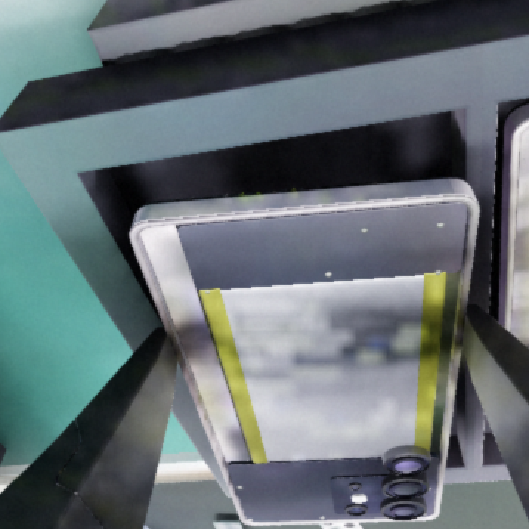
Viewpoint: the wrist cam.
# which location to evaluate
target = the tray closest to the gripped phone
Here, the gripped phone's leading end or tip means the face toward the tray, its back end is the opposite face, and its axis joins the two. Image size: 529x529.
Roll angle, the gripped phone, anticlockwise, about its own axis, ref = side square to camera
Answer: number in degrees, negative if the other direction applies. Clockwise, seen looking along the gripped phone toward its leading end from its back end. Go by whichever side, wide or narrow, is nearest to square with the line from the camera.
2.2
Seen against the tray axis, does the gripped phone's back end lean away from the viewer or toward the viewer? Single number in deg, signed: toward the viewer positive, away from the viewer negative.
1.4
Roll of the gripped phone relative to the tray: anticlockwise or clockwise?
Clockwise
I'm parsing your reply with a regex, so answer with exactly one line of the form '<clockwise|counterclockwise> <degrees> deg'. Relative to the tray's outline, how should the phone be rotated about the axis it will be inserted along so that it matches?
counterclockwise 5.0 deg
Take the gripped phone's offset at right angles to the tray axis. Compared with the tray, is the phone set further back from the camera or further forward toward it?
Further back
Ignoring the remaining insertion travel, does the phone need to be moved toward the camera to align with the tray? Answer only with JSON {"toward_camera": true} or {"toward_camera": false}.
{"toward_camera": true}
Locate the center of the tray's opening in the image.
[322, 359]
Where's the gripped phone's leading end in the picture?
[323, 393]
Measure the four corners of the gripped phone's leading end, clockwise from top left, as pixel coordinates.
[131, 202], [471, 171], [433, 503], [245, 509]
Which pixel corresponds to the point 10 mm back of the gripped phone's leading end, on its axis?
[325, 424]
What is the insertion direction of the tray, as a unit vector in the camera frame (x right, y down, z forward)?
[0.02, -0.62, 0.78]
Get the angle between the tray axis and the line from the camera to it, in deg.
57.6 deg
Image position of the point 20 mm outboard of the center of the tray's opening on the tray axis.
[325, 419]
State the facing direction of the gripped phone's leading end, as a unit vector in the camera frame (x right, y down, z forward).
[0.02, -0.60, 0.80]
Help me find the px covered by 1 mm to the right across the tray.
3.1
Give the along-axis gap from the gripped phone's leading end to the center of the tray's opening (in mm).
9.7 mm
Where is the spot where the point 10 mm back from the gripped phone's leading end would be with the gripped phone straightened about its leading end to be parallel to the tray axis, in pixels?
[325, 424]
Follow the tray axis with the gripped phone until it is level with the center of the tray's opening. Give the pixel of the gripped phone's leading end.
[322, 366]
